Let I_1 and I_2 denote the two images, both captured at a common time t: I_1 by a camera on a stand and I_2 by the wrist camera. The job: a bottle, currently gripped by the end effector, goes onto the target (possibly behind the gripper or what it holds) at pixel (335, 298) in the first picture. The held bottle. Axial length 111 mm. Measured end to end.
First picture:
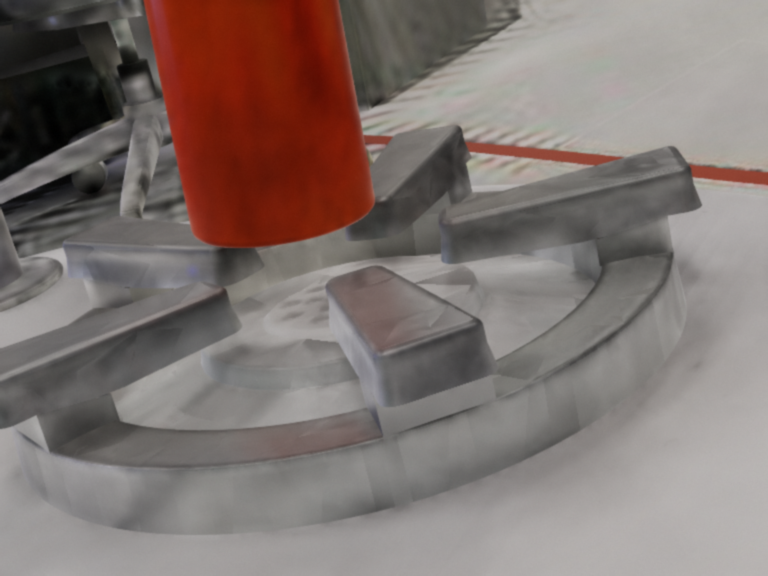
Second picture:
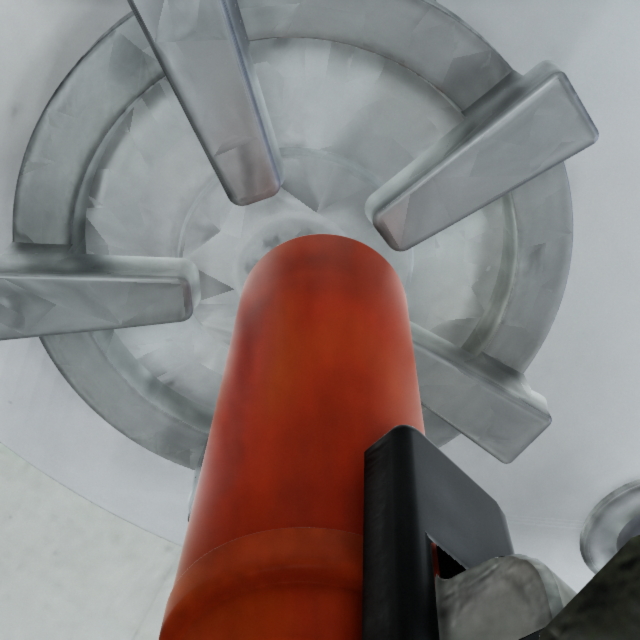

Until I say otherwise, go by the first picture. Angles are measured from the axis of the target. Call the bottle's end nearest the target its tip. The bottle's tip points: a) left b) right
a
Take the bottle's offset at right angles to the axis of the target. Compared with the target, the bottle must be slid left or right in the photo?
Right
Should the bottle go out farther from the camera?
No
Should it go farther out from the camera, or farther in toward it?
Farther in toward the camera, 1.4 mm.
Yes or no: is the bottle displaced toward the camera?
No
